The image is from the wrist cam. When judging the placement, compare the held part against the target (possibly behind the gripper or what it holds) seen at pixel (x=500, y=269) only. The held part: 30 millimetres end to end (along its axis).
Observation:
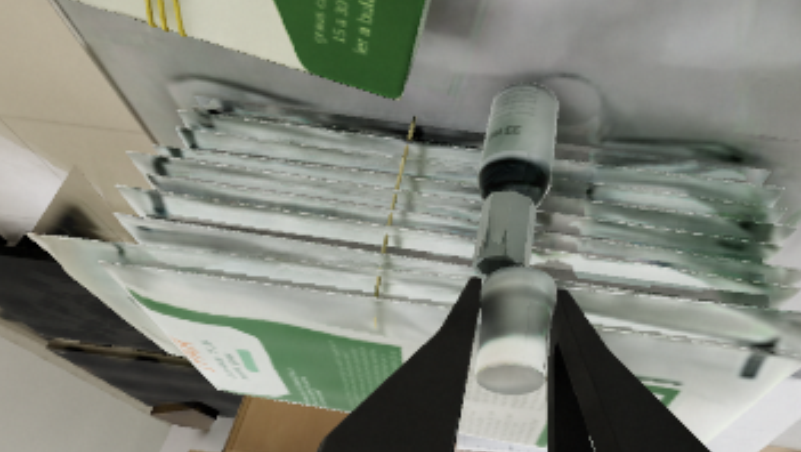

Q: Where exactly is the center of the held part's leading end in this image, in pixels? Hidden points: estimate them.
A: [518, 286]
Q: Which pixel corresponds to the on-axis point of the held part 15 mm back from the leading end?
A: [514, 330]
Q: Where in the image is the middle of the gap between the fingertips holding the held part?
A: [516, 298]
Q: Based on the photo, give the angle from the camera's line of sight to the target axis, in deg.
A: 62
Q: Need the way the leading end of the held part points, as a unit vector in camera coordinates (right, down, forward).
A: [0.09, -0.66, 0.74]
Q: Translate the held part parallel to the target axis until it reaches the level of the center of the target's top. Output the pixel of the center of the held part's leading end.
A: [520, 272]
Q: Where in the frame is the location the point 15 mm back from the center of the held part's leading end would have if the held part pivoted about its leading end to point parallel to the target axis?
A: [513, 335]
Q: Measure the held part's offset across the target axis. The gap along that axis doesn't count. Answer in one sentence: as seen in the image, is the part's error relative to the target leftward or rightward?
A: Its error is rightward.
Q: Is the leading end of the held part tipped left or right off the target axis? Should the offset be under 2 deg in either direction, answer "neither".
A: neither
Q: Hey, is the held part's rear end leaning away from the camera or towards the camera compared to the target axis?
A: Towards
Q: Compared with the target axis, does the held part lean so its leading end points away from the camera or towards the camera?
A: Away
